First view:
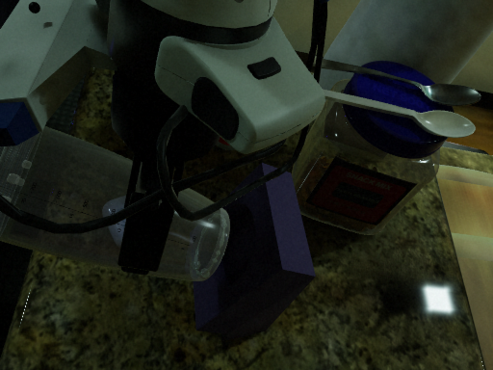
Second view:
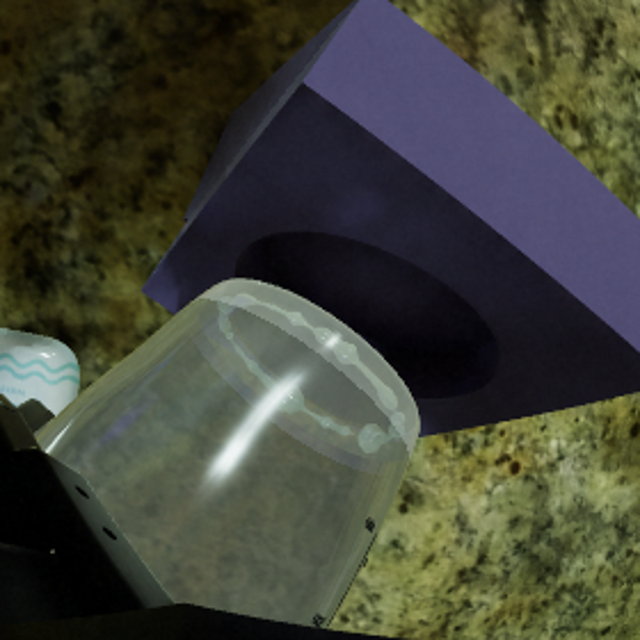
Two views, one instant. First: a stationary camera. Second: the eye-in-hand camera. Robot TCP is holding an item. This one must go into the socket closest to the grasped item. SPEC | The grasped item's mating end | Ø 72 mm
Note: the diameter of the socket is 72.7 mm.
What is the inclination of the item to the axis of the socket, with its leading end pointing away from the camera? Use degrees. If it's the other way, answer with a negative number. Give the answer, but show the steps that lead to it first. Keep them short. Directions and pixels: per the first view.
Leading end at (214, 245)
50 mm back along its center line: (162, 228)
If it were straight, that would be at (163, 234)
The difference has a component of 3.8 px farther from the camera
At about 0.48 px/mm, that's 3.8 / 0.48 = 7.9 mm
Its back end leans asin(7.9 / 50) = 9° that way, so its leading end points closer to the camera
Answer: -9
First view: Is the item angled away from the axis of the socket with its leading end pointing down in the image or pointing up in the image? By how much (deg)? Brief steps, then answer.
Leading end at (214, 245)
50 mm back along its center line: (162, 228)
If it were straight, that would be at (163, 234)
The difference has a component of 5.4 px up in the image
At about 1.19 px/mm, that's 5.4 / 1.19 = 4.5 mm
Its back end leans asin(4.5 / 50) = 5° that way, so its leading end points down in the image
Answer: down, 5 degrees
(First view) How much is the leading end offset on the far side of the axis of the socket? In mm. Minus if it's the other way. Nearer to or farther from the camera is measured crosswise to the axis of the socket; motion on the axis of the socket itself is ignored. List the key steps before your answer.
The first view: leading end at (214, 245), socket at (230, 243)
The second view: leading end at (316, 361), socket at (361, 326)
Let g be the gap along the axis, d the offset away from the first view's camera, and s the offset downward in the first view
s ≈ 5.0 mm
In the first view it looks 14.3 mm out along the axis: 0.85 g + 0.53 d = 14.3
In the second view it looks -7.0 mm across the axis (right is positive): -0.84 d + 0.55 s = -7.0
Solving: g = 9.6 mm, d = 11.6 mm
Answer: 11.6
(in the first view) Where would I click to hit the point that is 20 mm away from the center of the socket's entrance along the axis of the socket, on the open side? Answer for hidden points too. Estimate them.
(211, 239)
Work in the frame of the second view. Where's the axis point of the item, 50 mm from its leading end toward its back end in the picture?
(200, 509)
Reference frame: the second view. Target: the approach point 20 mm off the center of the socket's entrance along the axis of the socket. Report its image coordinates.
(331, 392)
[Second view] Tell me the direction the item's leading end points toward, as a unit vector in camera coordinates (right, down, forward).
[0.58, -0.67, 0.47]
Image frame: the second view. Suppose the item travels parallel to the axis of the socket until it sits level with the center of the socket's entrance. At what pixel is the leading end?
(330, 332)
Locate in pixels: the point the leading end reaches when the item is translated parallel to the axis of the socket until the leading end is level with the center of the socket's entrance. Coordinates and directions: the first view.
(222, 247)
